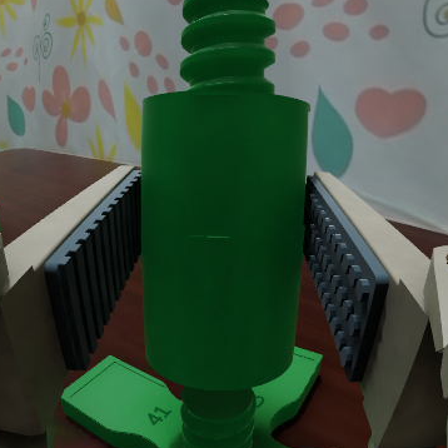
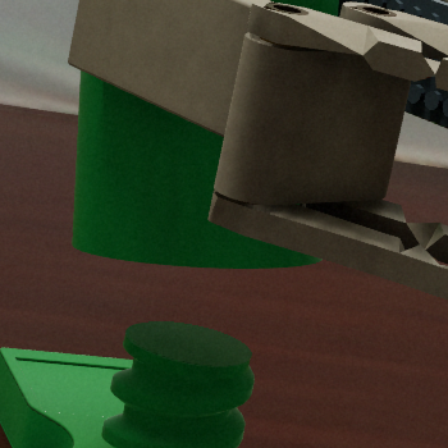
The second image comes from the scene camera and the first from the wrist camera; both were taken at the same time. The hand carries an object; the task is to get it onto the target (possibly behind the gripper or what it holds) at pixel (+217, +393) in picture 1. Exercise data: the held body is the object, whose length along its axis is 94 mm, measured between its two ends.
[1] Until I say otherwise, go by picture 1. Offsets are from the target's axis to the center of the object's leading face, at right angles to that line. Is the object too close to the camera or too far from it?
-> Too far

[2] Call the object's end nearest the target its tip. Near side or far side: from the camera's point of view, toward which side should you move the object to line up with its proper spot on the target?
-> Near side

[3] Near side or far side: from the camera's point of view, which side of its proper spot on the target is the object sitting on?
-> Far side

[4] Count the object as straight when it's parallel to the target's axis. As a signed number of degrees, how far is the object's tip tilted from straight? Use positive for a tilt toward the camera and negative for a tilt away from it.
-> +12°
